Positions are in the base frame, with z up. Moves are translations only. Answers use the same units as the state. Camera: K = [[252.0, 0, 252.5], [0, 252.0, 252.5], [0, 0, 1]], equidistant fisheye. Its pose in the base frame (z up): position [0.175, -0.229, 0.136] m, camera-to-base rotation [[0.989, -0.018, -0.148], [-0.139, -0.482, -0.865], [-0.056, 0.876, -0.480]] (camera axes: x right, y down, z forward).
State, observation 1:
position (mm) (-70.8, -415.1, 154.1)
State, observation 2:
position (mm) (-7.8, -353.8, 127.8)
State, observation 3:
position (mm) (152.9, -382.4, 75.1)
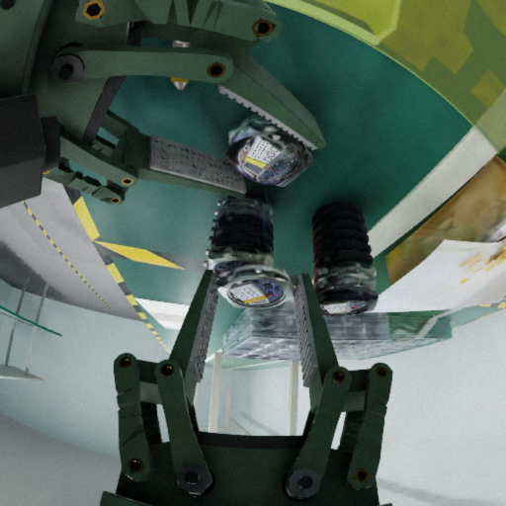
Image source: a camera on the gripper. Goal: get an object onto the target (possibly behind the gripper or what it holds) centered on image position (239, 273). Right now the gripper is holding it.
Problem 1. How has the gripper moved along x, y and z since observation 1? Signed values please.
(223.7, 32.7, -79.0)
